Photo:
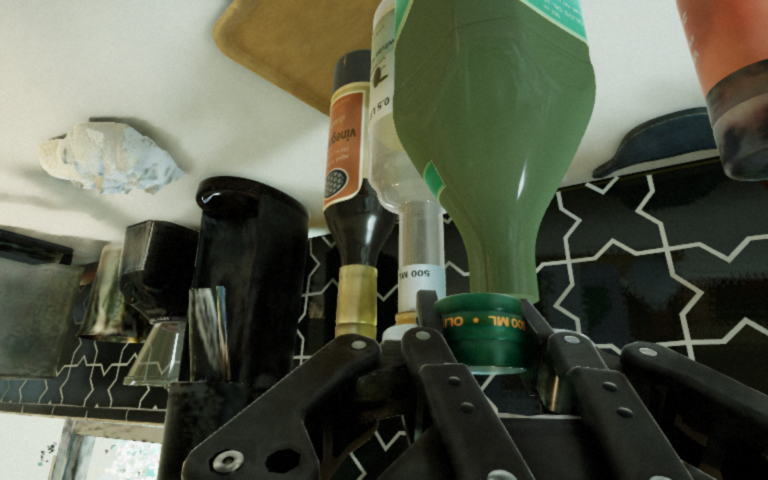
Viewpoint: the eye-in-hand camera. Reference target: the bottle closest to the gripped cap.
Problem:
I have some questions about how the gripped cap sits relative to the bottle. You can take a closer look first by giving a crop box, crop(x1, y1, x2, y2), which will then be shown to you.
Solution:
crop(390, 170, 600, 380)
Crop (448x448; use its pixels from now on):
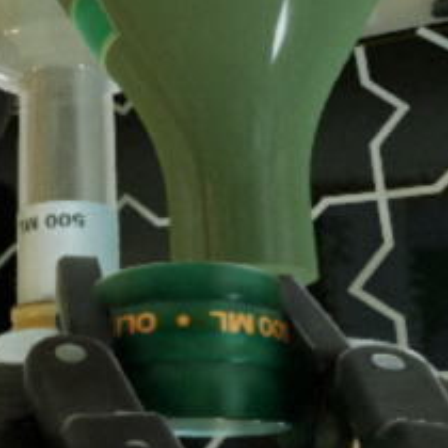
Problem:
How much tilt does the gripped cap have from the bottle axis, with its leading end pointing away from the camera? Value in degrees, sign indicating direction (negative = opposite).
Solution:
2
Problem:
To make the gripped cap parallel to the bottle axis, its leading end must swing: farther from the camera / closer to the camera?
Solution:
Closer
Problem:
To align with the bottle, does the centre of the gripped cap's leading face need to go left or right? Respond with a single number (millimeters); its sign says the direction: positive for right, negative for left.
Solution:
9.7
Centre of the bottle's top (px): (244,280)
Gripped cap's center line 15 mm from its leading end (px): (190,375)
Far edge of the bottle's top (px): (243,294)
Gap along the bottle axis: 3.1 mm
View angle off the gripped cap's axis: 76°
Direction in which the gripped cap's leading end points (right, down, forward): [0.03, -0.93, 0.37]
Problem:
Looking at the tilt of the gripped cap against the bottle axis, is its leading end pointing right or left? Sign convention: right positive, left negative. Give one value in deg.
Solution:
0
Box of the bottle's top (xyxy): [172, 263, 319, 294]
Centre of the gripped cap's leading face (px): (186,283)
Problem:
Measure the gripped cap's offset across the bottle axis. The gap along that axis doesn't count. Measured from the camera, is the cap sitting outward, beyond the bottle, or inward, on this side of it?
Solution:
Inward
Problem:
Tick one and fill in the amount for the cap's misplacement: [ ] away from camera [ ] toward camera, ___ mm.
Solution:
Toward camera, 13.2 mm
